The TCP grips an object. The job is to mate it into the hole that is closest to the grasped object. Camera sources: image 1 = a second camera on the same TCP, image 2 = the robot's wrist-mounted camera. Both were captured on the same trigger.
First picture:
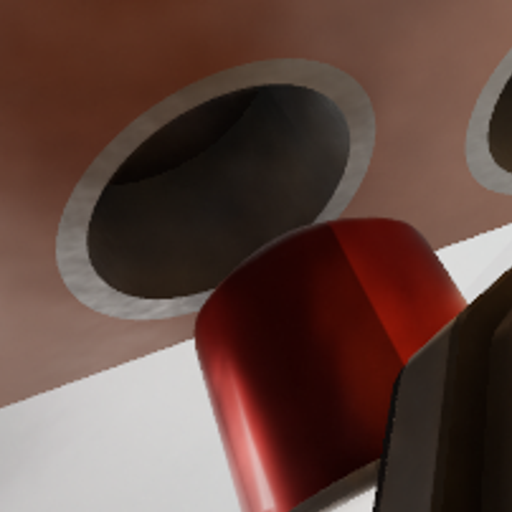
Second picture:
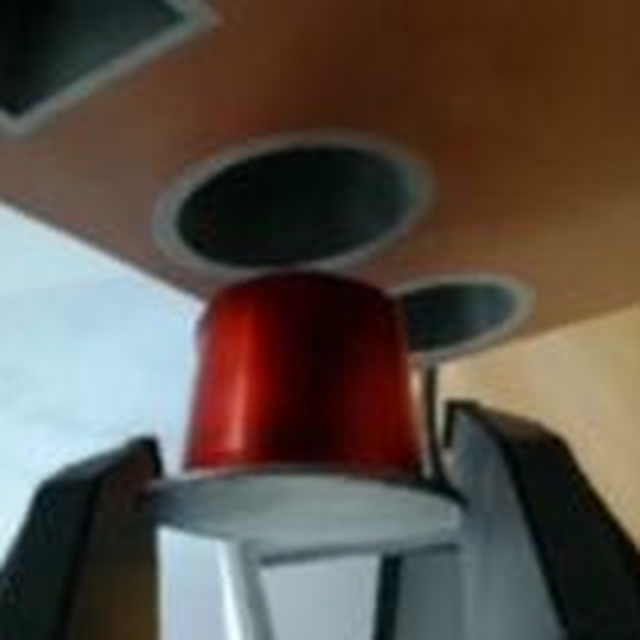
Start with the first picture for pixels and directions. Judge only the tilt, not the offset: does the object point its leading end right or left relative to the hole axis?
Right

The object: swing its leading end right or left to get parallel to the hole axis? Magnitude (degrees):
Left, 8 degrees

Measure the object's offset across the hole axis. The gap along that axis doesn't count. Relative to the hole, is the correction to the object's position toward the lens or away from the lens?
Toward the lens

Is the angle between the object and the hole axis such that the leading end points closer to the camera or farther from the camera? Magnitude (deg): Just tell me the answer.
Closer, 5 degrees
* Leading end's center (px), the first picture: (295, 257)
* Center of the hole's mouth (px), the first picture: (224, 197)
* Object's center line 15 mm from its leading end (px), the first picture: (357, 394)
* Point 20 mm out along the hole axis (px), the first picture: (326, 353)
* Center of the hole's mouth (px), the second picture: (294, 213)
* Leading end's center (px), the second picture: (303, 287)
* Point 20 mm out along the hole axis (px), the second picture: (322, 368)
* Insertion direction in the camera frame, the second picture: [-0.15, -0.96, 0.23]
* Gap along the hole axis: 0.0077 m
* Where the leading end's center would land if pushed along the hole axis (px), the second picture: (293, 232)
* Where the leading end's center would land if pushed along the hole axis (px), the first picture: (258, 202)

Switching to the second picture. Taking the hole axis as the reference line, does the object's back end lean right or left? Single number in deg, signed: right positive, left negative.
-10
